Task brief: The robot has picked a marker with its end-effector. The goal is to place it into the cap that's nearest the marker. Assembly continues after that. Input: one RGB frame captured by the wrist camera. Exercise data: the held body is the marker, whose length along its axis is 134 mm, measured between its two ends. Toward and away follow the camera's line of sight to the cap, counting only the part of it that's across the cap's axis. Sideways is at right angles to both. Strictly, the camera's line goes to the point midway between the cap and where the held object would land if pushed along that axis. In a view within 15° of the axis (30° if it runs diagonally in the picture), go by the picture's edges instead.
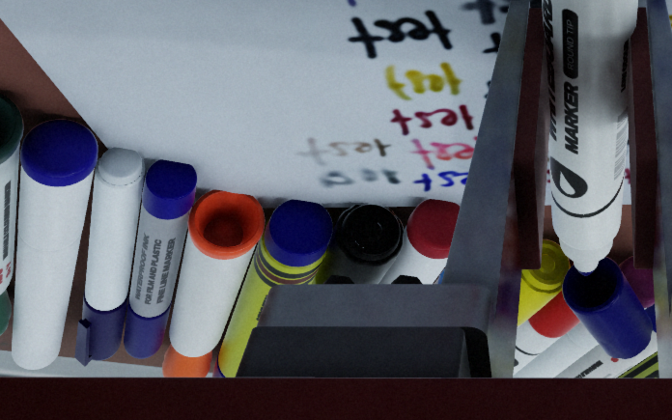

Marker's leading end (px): [585, 273]
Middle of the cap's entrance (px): [591, 283]
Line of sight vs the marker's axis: 26°
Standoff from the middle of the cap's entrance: 5.3 mm
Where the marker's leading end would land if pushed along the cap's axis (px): [592, 282]
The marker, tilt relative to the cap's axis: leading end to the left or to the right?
Left
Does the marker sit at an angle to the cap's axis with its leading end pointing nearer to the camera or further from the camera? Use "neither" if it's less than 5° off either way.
Further
